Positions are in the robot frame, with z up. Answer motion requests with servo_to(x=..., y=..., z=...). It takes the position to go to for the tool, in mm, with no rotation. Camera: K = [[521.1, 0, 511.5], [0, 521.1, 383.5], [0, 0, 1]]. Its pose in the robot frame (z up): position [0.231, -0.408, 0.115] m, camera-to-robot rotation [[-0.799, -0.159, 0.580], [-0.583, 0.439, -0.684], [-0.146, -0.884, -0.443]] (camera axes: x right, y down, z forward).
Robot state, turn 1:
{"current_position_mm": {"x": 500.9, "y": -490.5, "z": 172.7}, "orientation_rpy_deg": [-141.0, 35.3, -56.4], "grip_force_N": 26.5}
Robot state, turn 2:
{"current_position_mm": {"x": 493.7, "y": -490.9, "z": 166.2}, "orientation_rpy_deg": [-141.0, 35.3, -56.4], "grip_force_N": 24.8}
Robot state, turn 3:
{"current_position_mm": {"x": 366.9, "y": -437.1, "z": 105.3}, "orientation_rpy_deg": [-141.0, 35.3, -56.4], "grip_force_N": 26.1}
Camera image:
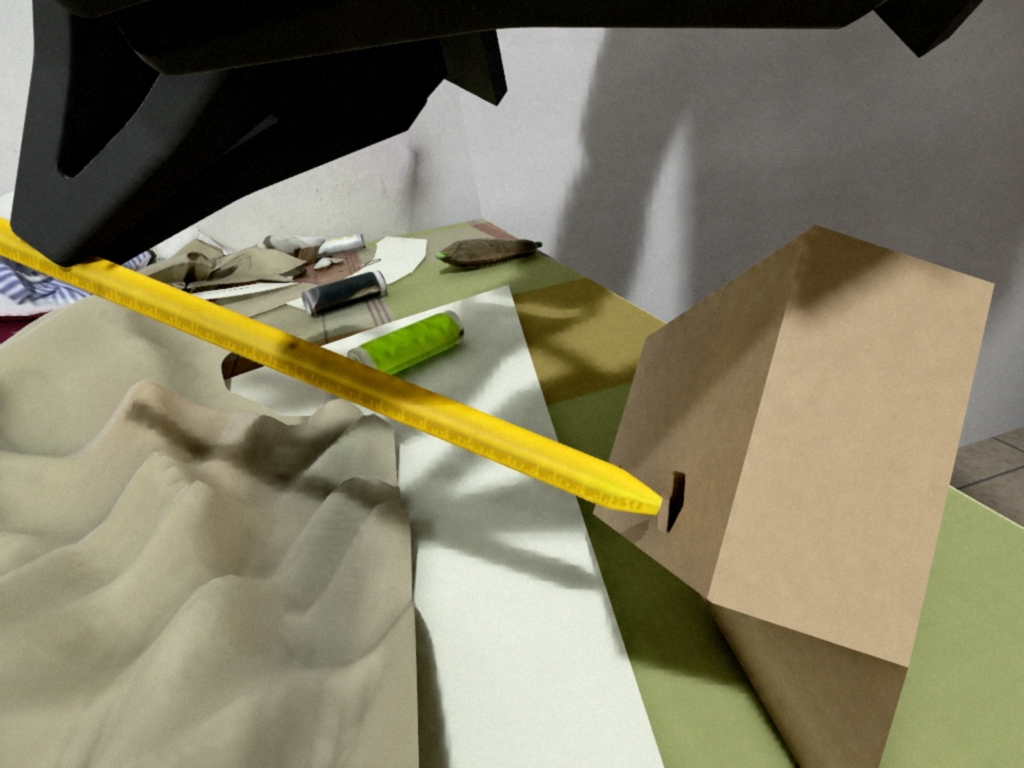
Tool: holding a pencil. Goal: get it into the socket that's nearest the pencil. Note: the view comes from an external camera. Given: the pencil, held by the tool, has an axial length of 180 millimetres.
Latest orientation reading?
[-141.0, 35.3, -56.4]
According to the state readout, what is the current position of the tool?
{"x": 366.9, "y": -437.1, "z": 105.3}
